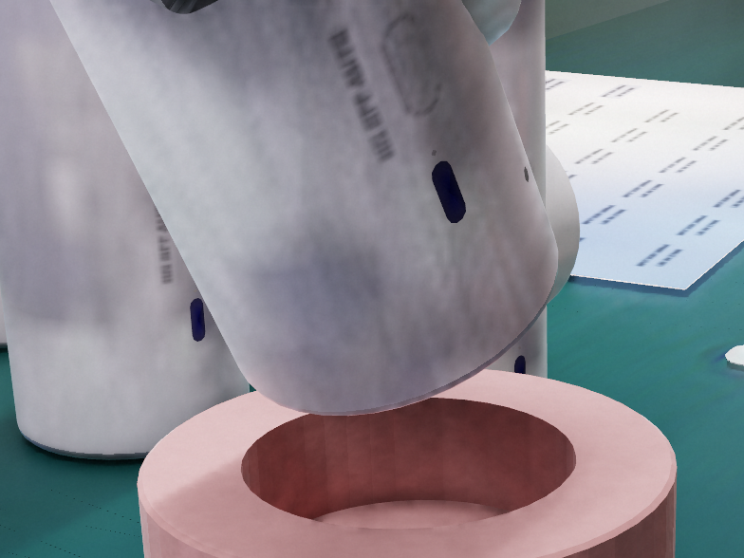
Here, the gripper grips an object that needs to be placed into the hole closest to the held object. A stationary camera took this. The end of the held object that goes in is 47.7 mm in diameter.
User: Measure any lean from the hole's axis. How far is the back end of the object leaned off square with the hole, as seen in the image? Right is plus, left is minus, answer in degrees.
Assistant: -17°

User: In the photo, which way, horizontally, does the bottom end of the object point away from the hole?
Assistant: Right

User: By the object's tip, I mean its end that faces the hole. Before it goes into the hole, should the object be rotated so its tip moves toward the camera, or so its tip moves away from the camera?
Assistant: It should be rotated so its tip moves toward the camera.

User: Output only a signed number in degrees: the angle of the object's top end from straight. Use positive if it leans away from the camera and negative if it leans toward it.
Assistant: -18

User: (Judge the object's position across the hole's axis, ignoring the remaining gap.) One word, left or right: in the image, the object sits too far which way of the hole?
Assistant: left

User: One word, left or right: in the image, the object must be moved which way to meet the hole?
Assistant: right

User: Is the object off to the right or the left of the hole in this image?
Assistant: The left
